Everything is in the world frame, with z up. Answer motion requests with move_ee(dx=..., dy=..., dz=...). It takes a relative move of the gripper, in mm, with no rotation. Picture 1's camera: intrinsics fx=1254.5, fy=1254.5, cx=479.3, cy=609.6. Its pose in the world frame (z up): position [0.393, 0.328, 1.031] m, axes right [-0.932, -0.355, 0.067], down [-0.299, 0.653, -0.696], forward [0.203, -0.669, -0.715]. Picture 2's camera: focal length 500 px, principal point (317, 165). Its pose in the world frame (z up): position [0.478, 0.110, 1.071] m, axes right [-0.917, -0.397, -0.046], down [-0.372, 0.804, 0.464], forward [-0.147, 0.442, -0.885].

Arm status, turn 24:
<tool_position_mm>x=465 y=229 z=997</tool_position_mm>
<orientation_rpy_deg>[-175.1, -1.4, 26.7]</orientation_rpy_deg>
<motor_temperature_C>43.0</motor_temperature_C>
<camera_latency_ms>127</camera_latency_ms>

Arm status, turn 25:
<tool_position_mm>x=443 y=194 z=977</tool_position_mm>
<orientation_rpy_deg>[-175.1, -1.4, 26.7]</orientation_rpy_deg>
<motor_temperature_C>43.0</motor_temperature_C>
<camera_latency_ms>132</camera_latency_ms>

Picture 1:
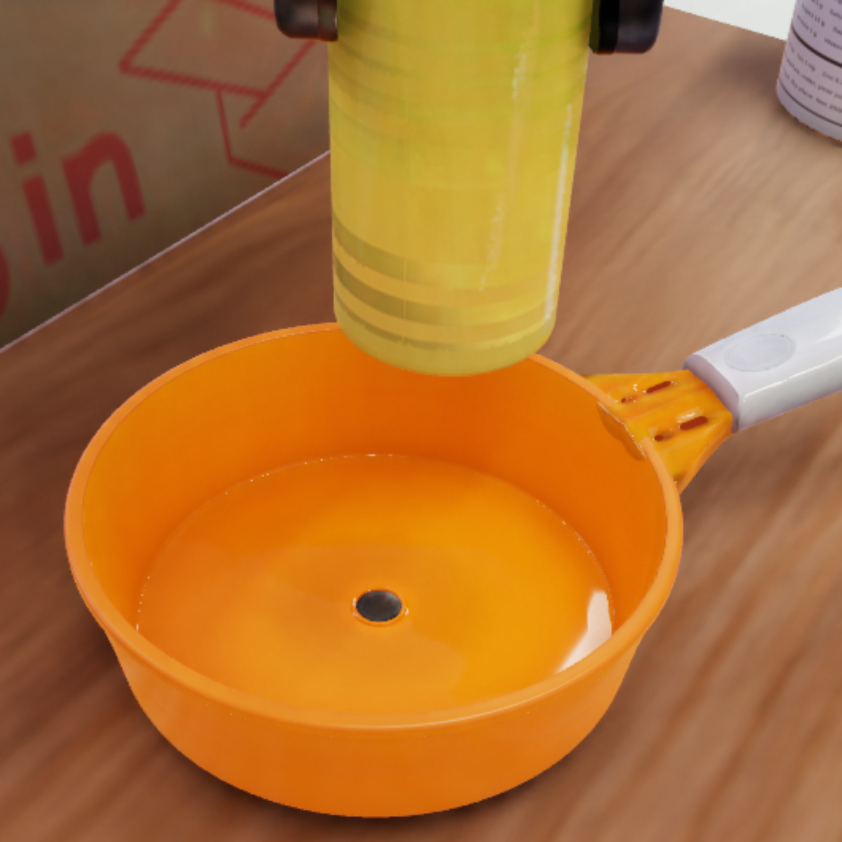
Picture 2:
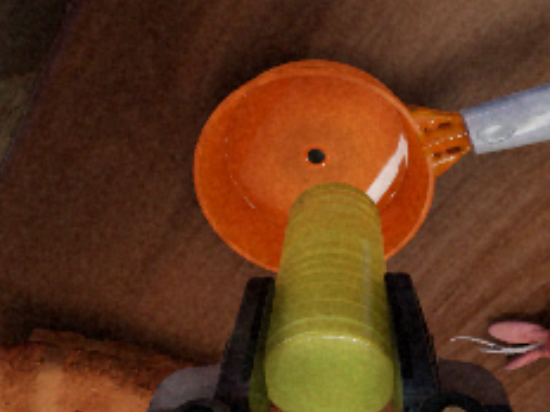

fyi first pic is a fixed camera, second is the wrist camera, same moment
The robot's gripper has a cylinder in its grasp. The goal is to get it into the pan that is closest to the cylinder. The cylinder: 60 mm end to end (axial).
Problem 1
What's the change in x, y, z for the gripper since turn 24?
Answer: x=-22 y=-35 z=-20
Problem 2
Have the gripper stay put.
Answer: move_ee(dx=0, dy=0, dz=0)
